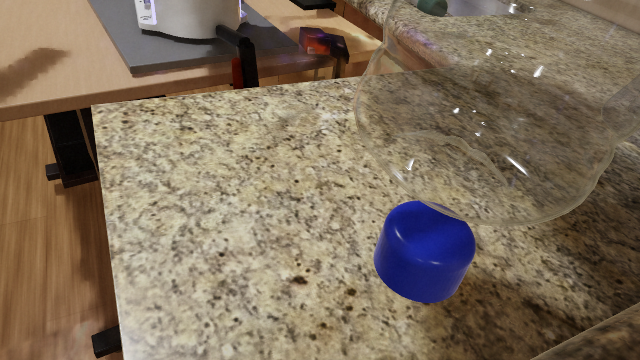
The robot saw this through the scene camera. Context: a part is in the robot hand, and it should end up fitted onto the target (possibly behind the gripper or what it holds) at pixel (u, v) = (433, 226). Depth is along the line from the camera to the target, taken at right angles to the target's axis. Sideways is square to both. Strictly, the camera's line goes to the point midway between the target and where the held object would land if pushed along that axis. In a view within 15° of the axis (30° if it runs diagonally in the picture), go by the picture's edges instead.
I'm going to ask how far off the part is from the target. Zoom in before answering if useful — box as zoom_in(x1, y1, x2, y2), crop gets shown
zoom_in(260, 0, 590, 330)
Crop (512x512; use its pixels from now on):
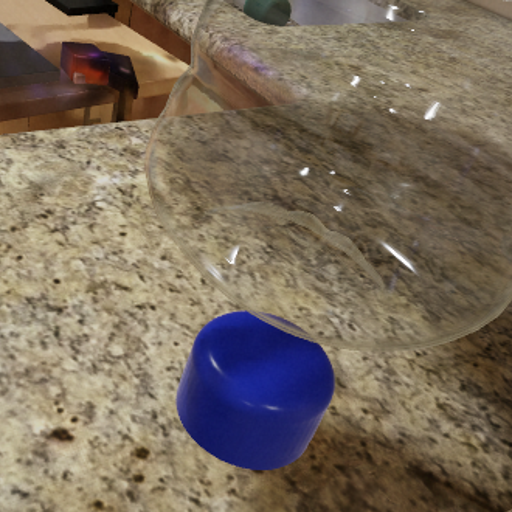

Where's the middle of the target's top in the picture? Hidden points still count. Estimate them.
[268, 351]

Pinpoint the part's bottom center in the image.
[290, 262]

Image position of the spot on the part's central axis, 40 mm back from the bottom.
[407, 57]

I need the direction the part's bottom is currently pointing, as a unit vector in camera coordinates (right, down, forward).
[-0.30, 0.79, 0.53]

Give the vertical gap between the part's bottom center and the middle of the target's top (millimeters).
22 mm

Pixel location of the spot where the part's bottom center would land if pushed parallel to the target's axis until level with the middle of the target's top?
[256, 343]

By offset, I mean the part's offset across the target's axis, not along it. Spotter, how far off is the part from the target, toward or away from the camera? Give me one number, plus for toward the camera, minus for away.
-1 mm

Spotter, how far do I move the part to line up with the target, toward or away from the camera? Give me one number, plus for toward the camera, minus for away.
+1 mm

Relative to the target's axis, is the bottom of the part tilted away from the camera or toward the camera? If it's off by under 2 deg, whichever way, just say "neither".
Toward

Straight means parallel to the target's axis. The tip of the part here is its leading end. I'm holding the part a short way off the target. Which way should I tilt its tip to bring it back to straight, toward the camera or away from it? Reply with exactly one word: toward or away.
away

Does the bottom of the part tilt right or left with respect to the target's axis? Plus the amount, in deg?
Left, 6 deg

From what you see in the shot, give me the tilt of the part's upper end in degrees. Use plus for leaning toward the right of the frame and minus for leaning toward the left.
6°
